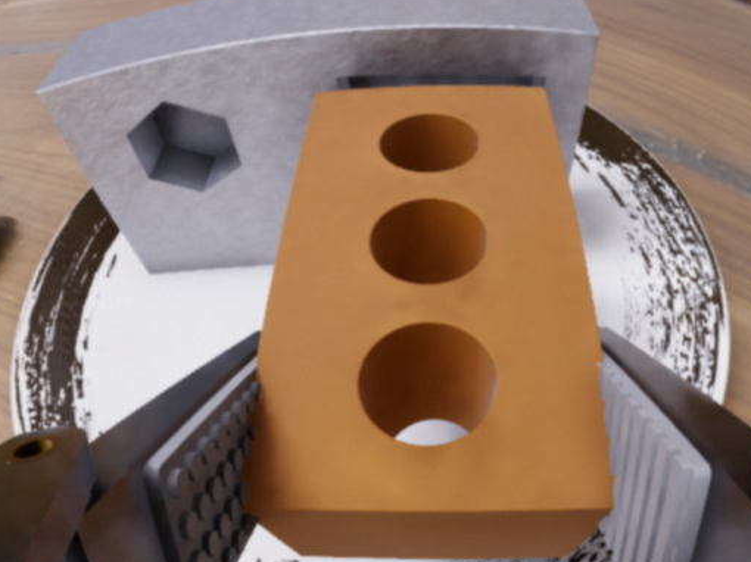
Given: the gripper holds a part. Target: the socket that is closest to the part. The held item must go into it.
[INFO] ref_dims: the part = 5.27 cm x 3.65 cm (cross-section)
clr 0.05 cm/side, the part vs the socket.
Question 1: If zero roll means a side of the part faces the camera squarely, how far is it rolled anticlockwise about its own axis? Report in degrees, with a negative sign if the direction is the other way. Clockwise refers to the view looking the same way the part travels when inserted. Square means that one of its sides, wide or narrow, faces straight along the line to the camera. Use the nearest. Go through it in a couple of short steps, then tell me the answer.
Across its leading end, its midline runs from [328, 149] to [537, 145]
Square to the camera, that would run from [328, 147] to [536, 147]
So it's rolled about 2° anticlockwise
So: 2

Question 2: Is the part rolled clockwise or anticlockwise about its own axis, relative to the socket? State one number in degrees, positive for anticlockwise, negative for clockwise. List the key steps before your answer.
Across its leading end, its midline runs from [328, 149] to [537, 145]
Matched to the socket, that would run from [328, 148] to [537, 146]
So it's rolled about 1° anticlockwise
So: 1

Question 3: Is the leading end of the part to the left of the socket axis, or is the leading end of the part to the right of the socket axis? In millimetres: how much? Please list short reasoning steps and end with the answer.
Leading end at [432, 144], socket at [441, 128]
Gap along the axis ≈ 15.1 mm
Pushed straight in, it lands at [432, 111]
Its miss has a component of 9.3 px to the left
Scale that way ≈ 3.69 px/mm
Offset = 9.3 / 3.69 = 2.5 mm
So: 2.5 mm left

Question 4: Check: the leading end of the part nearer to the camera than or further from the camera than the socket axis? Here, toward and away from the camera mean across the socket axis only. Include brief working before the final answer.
Leading end at [432, 144], socket at [441, 128]
Gap along the axis ≈ 15.1 mm
Pushed straight in, it lands at [432, 111]
Its miss has a component of 17.7 px nearer to the camera
Scale that way ≈ 2.84 px/mm
Offset = 17.7 / 2.84 = 6.2 mm
So: nearer

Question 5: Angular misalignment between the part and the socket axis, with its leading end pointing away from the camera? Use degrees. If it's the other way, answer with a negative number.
1

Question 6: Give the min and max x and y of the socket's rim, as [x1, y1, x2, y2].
[336, 75, 546, 179]

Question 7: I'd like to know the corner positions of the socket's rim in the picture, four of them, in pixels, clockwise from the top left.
[336, 77], [546, 75], [531, 178], [353, 179]

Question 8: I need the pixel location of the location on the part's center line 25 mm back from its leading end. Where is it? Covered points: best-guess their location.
[432, 212]

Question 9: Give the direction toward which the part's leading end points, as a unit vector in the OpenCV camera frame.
[0.02, -0.91, 0.42]
